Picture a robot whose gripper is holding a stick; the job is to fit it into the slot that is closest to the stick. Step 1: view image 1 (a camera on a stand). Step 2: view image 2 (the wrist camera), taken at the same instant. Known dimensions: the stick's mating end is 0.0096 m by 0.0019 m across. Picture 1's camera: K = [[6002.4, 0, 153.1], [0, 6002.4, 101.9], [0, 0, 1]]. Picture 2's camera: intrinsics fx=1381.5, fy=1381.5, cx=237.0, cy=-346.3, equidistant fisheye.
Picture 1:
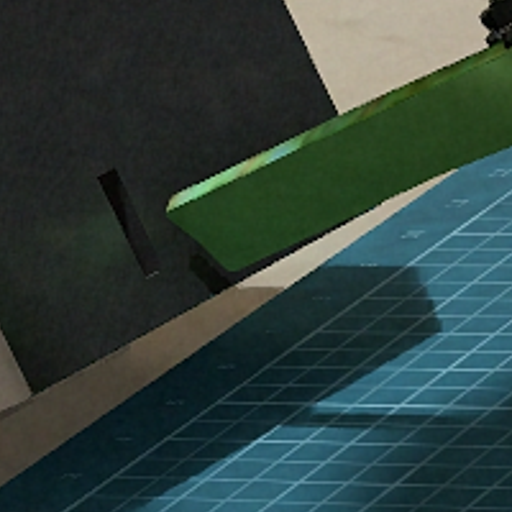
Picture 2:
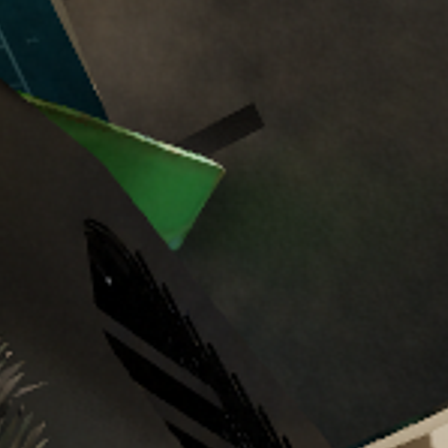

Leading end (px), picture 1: [198, 236]
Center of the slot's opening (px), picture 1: [130, 223]
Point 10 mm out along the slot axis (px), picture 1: [203, 190]
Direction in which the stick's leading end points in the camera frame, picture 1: [-0.65, 0.32, 0.68]
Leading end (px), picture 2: [195, 205]
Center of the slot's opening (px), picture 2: [213, 138]
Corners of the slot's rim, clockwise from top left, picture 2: [164, 149], [253, 101], [265, 126], [174, 173]
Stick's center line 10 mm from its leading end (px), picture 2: [152, 195]
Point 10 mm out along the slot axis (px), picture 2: [172, 124]
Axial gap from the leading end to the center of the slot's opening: 0.0016 m
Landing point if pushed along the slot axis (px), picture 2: [201, 207]
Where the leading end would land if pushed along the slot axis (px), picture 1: [186, 241]
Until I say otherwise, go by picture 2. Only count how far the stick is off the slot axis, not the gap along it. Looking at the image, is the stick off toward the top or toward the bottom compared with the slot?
It's off toward the bottom of the image.
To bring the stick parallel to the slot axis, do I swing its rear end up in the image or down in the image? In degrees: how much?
Down, 1°
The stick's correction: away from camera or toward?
Away from the camera.
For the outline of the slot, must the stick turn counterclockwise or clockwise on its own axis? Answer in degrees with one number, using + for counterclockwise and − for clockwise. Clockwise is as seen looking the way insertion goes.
-33
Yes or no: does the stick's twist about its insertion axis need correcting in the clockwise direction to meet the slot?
Yes
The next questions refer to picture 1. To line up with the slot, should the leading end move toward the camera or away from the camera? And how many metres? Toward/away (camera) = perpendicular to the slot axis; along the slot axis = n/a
Toward, 0.0059 m
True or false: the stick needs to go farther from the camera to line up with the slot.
False
